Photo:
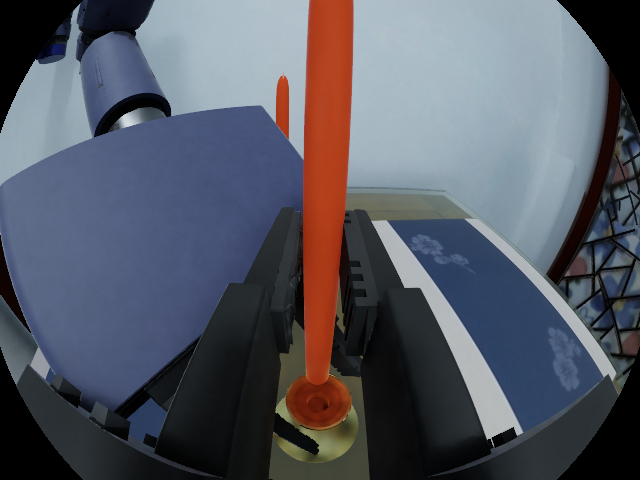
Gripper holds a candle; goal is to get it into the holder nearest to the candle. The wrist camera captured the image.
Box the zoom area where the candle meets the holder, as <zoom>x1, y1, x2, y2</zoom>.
<zoom>260, 300, 420, 460</zoom>
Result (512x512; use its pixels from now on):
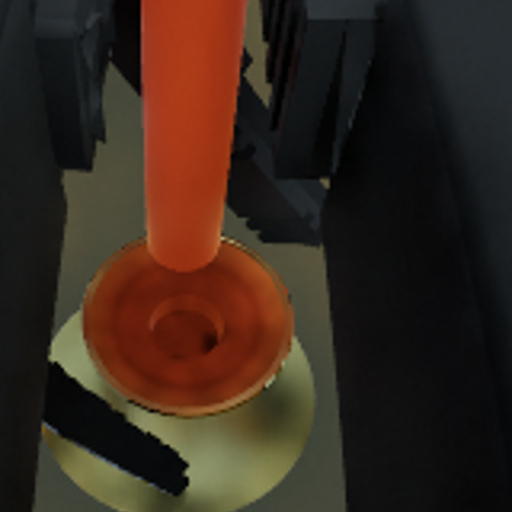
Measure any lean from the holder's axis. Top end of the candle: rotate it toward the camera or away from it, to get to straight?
Toward
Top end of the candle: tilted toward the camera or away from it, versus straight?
Away
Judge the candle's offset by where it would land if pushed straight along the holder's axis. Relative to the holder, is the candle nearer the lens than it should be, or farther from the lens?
Farther
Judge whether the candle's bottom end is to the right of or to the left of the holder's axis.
Left
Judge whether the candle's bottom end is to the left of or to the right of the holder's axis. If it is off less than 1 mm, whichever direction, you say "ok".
Left
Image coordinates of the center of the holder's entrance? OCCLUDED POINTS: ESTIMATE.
(187, 318)
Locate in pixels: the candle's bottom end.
(183, 243)
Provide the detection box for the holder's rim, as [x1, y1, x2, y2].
[93, 238, 281, 404]
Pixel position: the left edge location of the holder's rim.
(93, 306)
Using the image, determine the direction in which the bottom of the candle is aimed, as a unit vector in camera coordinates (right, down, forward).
[-0.03, 0.87, 0.50]
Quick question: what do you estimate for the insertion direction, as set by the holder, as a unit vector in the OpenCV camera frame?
[-0.04, 0.84, 0.55]
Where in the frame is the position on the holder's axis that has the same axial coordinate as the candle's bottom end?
(189, 303)
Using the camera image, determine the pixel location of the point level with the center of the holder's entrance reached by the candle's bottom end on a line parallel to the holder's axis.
(181, 261)
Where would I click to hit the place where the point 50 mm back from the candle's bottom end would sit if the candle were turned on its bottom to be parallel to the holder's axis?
(199, 65)
